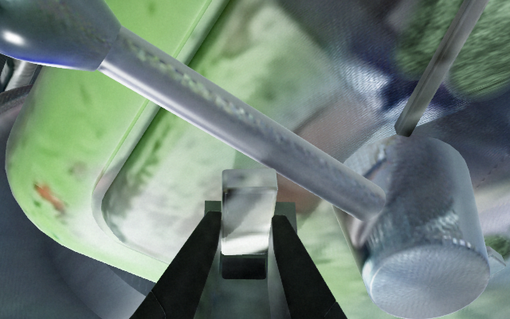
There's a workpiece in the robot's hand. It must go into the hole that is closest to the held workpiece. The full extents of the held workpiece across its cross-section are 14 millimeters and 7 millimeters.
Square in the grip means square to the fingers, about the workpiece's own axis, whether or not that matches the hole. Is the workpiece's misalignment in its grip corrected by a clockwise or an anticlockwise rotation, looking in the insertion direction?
Clockwise

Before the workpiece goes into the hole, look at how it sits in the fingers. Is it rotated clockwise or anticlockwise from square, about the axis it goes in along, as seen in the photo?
It's rotated anticlockwise from square.

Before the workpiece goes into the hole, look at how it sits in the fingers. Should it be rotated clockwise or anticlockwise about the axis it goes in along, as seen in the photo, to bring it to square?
It should be rotated clockwise.

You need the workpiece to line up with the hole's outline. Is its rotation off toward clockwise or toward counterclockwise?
It's off toward counterclockwise.

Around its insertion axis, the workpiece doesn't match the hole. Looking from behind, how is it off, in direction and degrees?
Counter-clockwise by 3.1°

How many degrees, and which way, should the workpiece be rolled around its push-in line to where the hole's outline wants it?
3.1° clockwise.

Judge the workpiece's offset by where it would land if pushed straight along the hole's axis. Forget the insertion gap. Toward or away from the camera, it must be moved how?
Away from the camera
